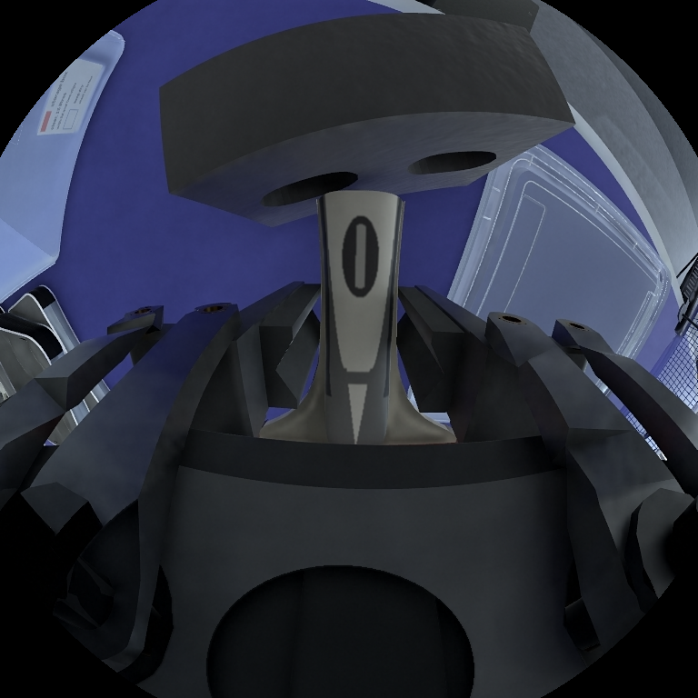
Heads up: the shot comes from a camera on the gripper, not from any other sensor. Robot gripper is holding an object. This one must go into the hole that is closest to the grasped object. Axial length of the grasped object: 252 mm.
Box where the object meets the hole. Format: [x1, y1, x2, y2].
[150, 90, 540, 480]
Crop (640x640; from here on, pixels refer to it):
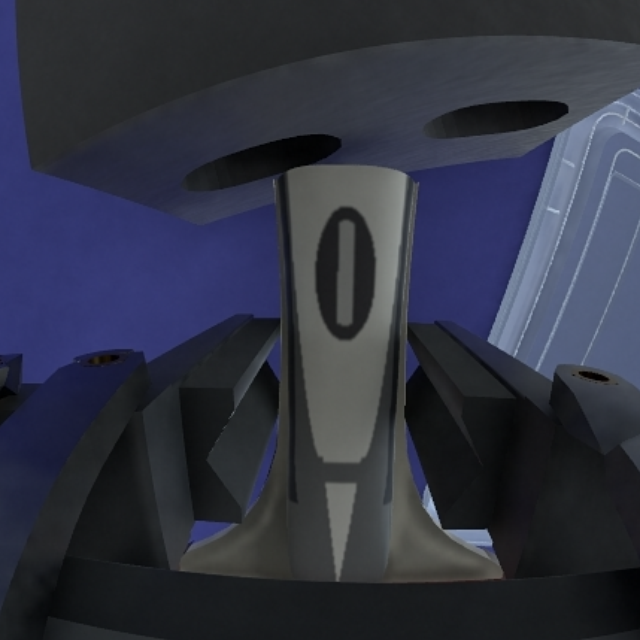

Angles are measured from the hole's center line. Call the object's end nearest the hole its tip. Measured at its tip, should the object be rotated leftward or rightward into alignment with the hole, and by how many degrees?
Leftward, 15°

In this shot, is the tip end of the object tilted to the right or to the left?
It's tilted to the right.

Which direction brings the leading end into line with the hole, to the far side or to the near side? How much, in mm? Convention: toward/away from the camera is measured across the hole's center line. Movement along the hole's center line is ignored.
Near side, 5.5 mm

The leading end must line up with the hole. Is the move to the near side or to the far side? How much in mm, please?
Near side, 5.5 mm

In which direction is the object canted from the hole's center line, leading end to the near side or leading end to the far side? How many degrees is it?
Far side, 10 degrees

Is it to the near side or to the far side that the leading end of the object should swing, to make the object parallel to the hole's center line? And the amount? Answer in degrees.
Near side, 10 degrees
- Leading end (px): (346, 182)
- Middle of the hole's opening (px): (261, 163)
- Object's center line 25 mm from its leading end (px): (344, 278)
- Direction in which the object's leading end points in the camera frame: [0.02, -0.99, -0.15]
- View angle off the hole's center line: 73 degrees
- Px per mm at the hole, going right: 4.2
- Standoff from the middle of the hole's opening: 8.7 mm
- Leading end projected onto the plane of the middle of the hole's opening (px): (337, 150)
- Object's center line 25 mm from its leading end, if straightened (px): (370, 277)
